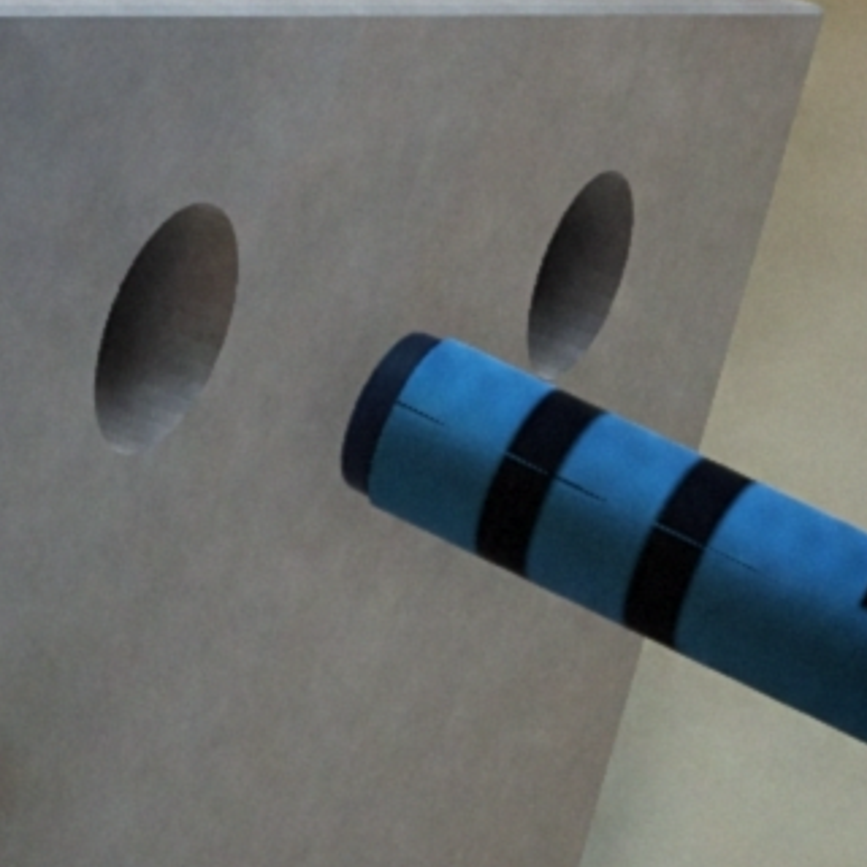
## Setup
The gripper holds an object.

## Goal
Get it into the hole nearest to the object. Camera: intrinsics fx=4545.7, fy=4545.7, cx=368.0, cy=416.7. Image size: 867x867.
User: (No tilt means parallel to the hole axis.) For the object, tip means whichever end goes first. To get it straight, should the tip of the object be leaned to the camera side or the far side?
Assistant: Lean it 7° to the far side.
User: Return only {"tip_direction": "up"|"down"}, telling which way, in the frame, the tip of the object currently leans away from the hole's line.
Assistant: {"tip_direction": "up"}
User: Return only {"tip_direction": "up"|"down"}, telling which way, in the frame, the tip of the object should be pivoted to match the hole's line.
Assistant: {"tip_direction": "down"}
